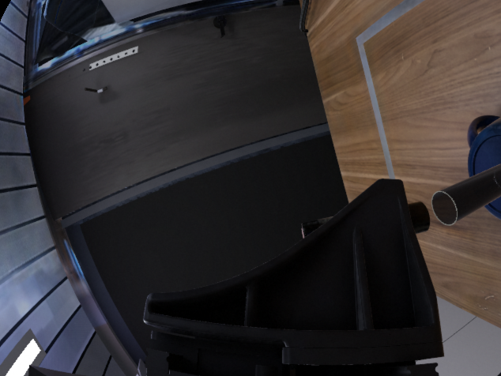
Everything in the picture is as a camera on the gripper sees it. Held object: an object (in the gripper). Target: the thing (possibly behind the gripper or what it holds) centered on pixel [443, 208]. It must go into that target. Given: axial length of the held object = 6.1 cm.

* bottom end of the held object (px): (422, 216)
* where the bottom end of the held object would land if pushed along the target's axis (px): (436, 209)
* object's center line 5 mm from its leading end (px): (414, 218)
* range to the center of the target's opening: 14.9 cm
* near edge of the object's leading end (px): (429, 212)

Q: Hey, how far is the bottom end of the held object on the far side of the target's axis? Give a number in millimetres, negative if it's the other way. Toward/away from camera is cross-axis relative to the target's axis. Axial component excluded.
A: +6.5
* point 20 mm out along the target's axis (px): (414, 223)

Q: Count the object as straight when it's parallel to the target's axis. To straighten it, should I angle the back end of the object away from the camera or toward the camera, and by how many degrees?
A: Toward the camera, 7 degrees

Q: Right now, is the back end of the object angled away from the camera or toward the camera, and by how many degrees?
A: Away from the camera, 7 degrees
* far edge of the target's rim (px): (434, 213)
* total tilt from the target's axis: 13°
